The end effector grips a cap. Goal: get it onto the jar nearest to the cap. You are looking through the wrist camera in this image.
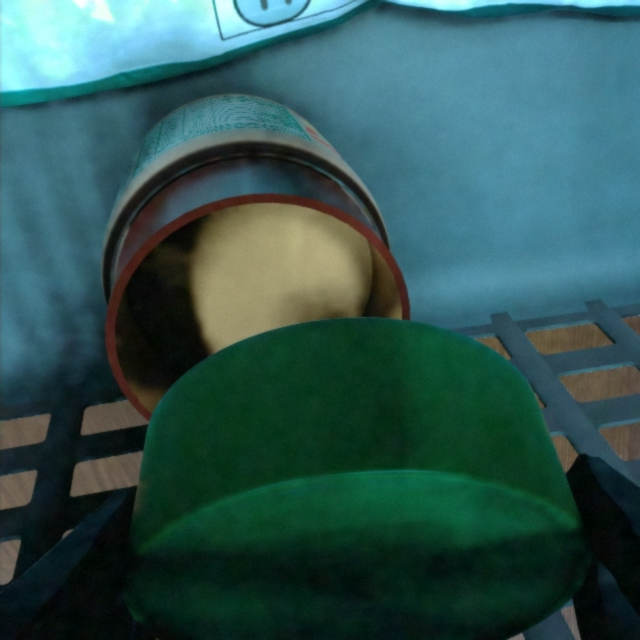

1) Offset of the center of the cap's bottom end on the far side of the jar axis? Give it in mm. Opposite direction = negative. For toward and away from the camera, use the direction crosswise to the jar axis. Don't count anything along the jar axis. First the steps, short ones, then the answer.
Leading end at (344, 458), jar at (264, 339)
Gap along the axis ≈ 24.1 mm
Pushed straight on, it lands at (318, 377)
Its miss has a component of 50.1 px away from the camera
Scale that way ≈ 4.08 px/mm
Offset = 50.1 / 4.08 = 12.3 mm
Answer: +12.3
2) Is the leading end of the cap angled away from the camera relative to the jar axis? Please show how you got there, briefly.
If it were straight, the cap would be seen about 45° from end-on
It's seen about 56° from end-on
Its back end leans 56 - 45 = 11° away from the camera, so its leading end points towards the camera
Answer: No
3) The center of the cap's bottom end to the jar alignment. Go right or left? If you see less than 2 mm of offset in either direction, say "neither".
Left
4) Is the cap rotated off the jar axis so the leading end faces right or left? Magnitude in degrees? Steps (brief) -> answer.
Leading end at (344, 458)
20 mm back along its center line: (355, 572)
If it were straight, that would be at (374, 554)
The difference has a component of 23.5 px left
At about 6.82 px/mm, that's 23.5 / 6.82 = 3.4 mm
Its back end leans asin(3.4 / 20) = 10° that way, so its leading end points right
Answer: Right, 10°
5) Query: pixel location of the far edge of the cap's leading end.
(368, 546)
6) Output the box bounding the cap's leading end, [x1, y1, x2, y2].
[145, 317, 539, 549]
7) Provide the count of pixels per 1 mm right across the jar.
5.2
